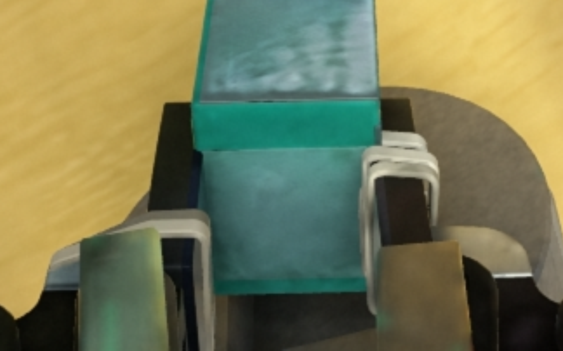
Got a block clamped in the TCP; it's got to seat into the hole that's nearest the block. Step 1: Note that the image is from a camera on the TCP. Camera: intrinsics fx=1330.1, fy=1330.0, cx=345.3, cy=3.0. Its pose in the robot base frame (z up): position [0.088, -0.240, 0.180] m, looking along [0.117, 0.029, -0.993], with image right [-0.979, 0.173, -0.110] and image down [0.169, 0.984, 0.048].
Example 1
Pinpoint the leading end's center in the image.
(300, 209)
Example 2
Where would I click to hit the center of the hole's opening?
(313, 242)
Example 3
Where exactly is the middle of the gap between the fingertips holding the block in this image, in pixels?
(291, 151)
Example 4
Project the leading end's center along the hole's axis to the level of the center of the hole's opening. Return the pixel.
(314, 242)
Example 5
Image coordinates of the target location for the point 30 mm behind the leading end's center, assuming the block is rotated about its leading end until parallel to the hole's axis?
(240, 72)
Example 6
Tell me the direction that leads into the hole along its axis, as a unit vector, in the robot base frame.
[-0.08, 0.84, -0.54]
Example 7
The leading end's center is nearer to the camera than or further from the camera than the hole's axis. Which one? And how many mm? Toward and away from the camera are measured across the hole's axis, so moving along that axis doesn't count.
further, 0.1 mm
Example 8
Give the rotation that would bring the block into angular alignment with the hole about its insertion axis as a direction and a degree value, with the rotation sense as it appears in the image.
anticlockwise 2 deg
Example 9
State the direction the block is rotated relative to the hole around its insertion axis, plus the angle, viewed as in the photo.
clockwise, 2°
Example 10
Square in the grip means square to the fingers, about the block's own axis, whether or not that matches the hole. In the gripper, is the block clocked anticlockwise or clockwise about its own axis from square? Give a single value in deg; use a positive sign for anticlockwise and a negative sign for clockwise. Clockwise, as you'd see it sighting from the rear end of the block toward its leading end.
-1
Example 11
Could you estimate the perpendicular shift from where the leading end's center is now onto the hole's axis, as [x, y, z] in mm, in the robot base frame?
[0.2, 0.1, 0.1]
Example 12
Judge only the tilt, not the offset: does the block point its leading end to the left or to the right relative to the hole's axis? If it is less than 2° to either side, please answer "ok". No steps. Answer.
left
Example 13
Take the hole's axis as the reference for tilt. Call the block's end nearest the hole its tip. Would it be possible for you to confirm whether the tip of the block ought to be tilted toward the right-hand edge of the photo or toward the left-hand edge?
It ought to be tilted toward the right-hand edge.
